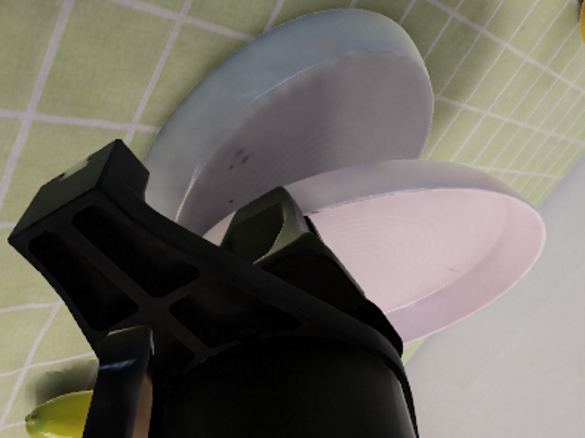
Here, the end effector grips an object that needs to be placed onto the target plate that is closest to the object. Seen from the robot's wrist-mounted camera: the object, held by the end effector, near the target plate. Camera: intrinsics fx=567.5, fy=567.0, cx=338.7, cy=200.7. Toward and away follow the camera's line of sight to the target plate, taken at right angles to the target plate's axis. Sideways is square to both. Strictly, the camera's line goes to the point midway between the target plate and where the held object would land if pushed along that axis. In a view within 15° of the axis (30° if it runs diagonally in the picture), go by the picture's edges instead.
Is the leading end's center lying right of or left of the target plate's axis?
Left
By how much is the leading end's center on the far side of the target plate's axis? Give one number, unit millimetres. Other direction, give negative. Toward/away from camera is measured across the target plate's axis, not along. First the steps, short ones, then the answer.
Leading end at (349,260), target plate at (317,194)
Gap along the axis ≈ 36.4 mm
Pushed straight on, it lands at (306,214)
Its miss has a component of 6.6 px away from the camera
Scale that way ≈ 0.93 px/mm
Offset = 6.6 / 0.93 = 7.1 mm
Final answer: 7.1
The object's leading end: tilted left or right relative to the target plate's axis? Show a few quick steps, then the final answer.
Leading end at (349,260)
10 mm back along its center line: (354,278)
If it were straight, that would be at (361,274)
The difference has a component of 8.2 px left
At about 2.03 px/mm, that's 8.2 / 2.03 = 4.0 mm
Its back end leans asin(4.0 / 10) = 24° that way, so its leading end points right
Final answer: Right
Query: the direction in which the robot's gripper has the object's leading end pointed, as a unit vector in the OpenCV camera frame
[-0.24, -0.82, 0.52]
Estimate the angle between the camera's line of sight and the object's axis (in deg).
64°
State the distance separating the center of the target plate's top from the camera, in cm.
29.7 cm
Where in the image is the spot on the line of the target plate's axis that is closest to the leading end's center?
(362,240)
